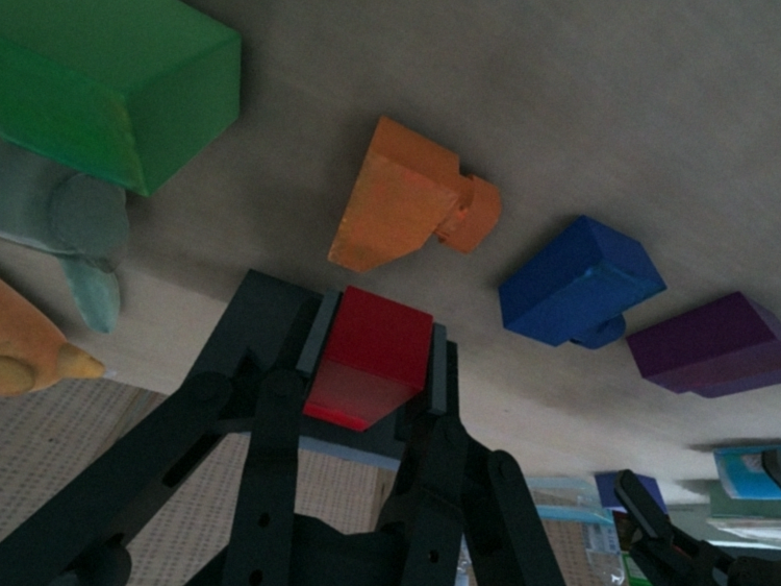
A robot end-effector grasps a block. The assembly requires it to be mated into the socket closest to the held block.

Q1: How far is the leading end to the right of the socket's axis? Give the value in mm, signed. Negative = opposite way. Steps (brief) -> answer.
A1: Leading end at (340, 397), socket at (342, 396)
Gap along the axis ≈ 2.5 mm
Pushed straight in, it lands at (339, 398)
Its miss has a component of 3.4 px to the left
Scale that way ≈ 1.56 px/mm
Offset = 3.4 / 1.56 = 2.2 mm
Final answer: -2.2
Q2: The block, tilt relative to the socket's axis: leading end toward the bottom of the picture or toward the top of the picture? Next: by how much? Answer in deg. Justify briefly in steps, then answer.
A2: Leading end at (340, 397)
50 mm back along its center line: (358, 371)
If it were straight, that would be at (368, 368)
The difference has a component of 4.5 px toward the bottom of the picture
At about 1.97 px/mm, that's 4.5 / 1.97 = 2.3 mm
Its back end leans asin(2.3 / 50) = 3° that way, so its leading end points toward the top of the picture
Final answer: Up, 3 degrees
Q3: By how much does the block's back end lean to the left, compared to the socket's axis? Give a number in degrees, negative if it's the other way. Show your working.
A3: Leading end at (340, 397)
50 mm back along its center line: (358, 371)
If it were straight, that would be at (368, 368)
The difference has a component of 9.9 px to the left
At about 1.97 px/mm, that's 9.9 / 1.97 = 5.0 mm
Its back end leans asin(5.0 / 50) = 6° that way, so its leading end points to the right
Final answer: 6
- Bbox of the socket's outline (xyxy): [304, 363, 375, 432]
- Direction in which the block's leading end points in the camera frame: [-0.29, 0.52, 0.80]
